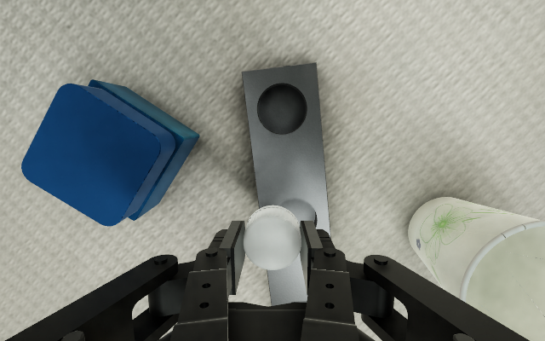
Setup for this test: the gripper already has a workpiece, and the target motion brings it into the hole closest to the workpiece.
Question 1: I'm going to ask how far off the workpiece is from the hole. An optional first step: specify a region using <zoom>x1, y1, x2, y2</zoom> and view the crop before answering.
<zoom>190, 120, 350, 280</zoom>
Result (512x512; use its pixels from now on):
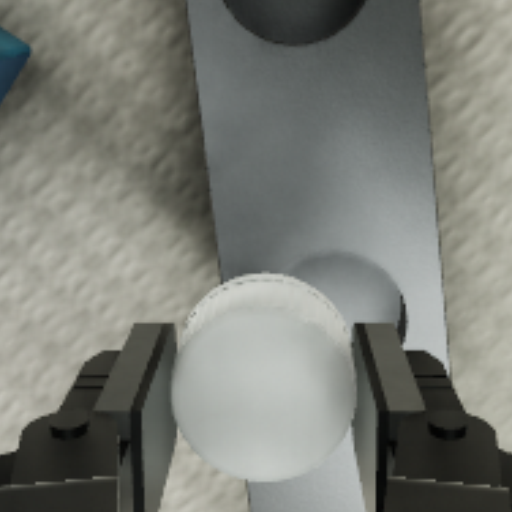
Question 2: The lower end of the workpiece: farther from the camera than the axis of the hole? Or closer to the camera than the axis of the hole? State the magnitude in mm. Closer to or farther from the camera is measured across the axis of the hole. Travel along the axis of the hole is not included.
Closer, 5.8 mm
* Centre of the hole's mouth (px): (332, 322)
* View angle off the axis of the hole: 21 degrees
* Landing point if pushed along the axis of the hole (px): (267, 301)
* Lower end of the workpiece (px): (265, 357)
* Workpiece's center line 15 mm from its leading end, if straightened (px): (263, 391)
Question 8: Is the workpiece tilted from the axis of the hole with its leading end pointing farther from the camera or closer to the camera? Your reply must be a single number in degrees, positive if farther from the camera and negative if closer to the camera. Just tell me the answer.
+1
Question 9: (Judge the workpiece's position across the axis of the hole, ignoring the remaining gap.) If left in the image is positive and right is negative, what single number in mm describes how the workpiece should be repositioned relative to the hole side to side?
-13.9 mm
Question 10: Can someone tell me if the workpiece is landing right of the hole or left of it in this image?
It's landing left of it.
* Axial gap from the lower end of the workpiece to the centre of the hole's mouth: 31.1 mm
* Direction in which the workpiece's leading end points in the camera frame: [0.02, -0.16, 0.99]
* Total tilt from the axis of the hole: 1 degree
